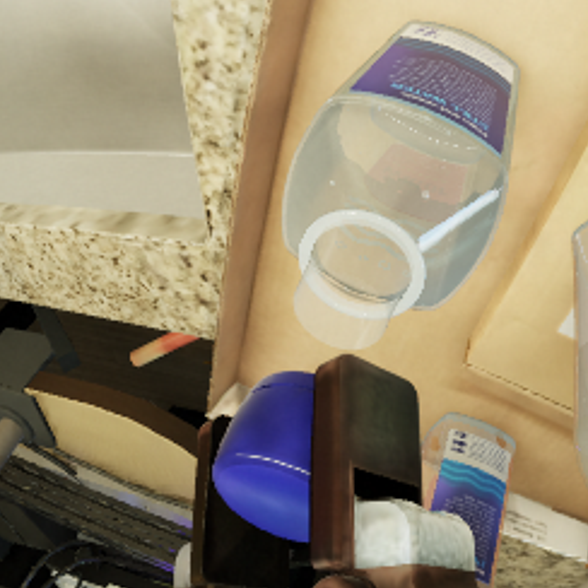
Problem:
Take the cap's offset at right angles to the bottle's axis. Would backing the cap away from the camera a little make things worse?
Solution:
Yes

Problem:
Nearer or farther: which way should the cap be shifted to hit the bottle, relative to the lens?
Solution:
Nearer

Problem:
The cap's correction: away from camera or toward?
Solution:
Toward the camera.

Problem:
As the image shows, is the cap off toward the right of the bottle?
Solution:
Yes

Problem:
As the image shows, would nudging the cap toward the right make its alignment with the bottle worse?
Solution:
Yes

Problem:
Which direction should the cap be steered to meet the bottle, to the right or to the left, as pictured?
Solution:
It should be steered to the left.
